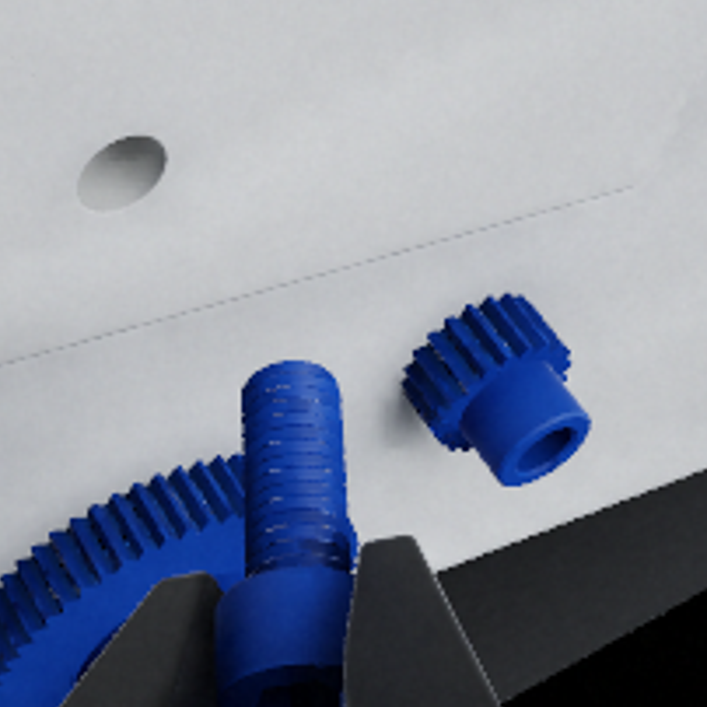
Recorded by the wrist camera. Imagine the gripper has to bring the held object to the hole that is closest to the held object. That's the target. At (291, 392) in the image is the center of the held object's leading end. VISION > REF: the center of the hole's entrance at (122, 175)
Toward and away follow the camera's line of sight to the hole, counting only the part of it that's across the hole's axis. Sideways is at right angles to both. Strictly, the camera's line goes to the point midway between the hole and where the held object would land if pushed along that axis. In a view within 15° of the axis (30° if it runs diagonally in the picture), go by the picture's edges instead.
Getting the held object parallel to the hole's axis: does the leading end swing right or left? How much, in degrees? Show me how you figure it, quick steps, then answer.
Leading end at (291, 392)
20 mm back along its center line: (300, 606)
If it were straight, that would be at (422, 585)
The difference has a component of 112.3 px left
At about 13.52 px/mm, that's 112.3 / 13.52 = 8.3 mm
Its back end leans asin(8.3 / 20) = 25° that way, so its leading end points right
Final answer: left, 25°
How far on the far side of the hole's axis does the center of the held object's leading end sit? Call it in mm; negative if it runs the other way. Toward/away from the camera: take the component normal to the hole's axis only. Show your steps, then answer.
Leading end at (291, 392), hole at (122, 175)
Gap along the axis ≈ 31.6 mm
Pushed straight in, it lands at (118, 137)
Its miss has a component of 33.8 px toward the camera
Scale that way ≈ 7.14 px/mm
Offset = 33.8 / 7.14 = 4.7 mm
Final answer: -4.7
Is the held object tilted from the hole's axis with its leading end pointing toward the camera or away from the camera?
away
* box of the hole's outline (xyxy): [78, 137, 165, 212]
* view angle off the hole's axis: 51°
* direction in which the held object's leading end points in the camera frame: [-0.01, -0.82, 0.58]
